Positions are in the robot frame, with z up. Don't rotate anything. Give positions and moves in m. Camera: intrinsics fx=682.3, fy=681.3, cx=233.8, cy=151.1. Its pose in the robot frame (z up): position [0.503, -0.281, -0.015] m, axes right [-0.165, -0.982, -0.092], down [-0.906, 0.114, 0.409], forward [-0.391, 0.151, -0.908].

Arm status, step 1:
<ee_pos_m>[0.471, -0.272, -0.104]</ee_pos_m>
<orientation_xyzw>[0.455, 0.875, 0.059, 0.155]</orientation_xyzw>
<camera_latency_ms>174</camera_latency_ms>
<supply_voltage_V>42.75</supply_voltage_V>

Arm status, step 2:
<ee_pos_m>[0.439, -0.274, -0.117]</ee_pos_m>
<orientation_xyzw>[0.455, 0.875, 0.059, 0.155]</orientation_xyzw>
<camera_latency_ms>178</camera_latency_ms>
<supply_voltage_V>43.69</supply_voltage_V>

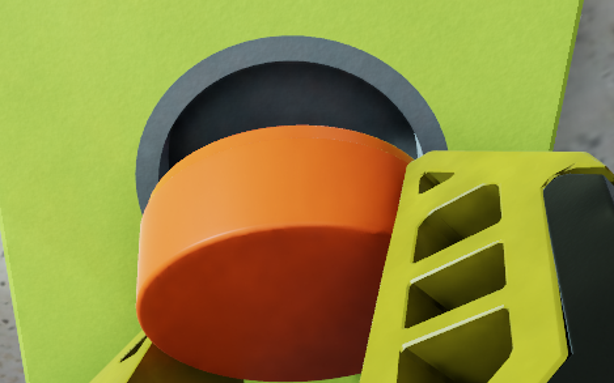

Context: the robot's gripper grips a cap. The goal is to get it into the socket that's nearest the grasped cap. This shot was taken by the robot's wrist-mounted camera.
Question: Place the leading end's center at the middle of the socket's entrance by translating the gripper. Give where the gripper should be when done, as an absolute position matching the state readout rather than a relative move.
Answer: [0.438, -0.273, -0.133]
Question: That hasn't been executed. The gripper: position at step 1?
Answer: [0.471, -0.272, -0.104]
